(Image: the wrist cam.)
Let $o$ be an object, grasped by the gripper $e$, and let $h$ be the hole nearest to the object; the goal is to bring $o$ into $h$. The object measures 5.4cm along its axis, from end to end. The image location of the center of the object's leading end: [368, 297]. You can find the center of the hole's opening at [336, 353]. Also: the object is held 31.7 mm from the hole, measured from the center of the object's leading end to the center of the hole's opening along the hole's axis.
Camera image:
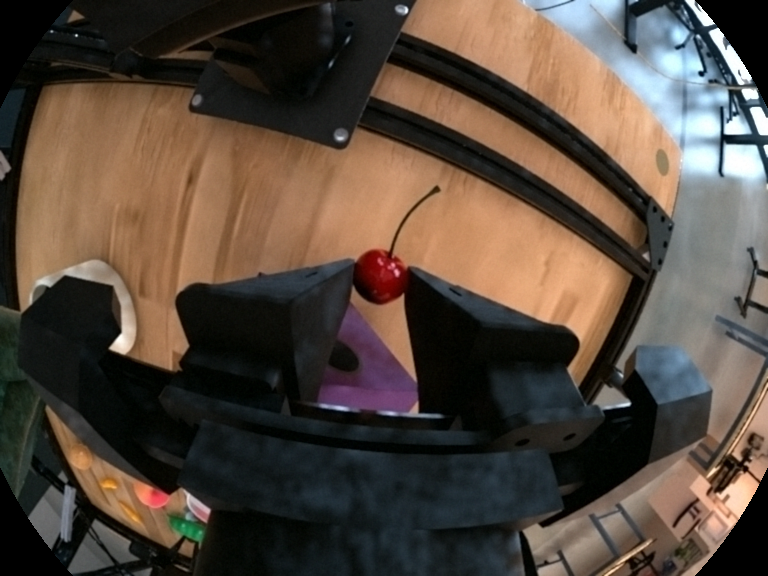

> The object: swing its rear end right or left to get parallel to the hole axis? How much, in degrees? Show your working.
Leading end at [368, 297]
50 mm back along its center line: [428, 191]
If it were straight, that would be at [429, 193]
The difference has a component of 1.9 px left
At about 2.54 px/mm, that's 1.9 / 2.54 = 0.7 mm
Its rear end leans asin(0.7 / 50) = 1° that way, so its leading end points right
=> Right, 1°
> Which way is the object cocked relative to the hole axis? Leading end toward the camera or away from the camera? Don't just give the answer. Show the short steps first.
If it were straight, the object would be seen about 75° from end-on
It's seen about 66° from end-on
Its rear end leans 75 - 66 = 9° toward the camera, so its leading end points away from the camera
=> Away
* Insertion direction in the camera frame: [-0.50, 0.84, 0.20]
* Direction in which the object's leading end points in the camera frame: [-0.47, 0.81, 0.35]
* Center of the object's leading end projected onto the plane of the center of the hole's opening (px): [335, 354]
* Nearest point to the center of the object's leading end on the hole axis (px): [369, 296]
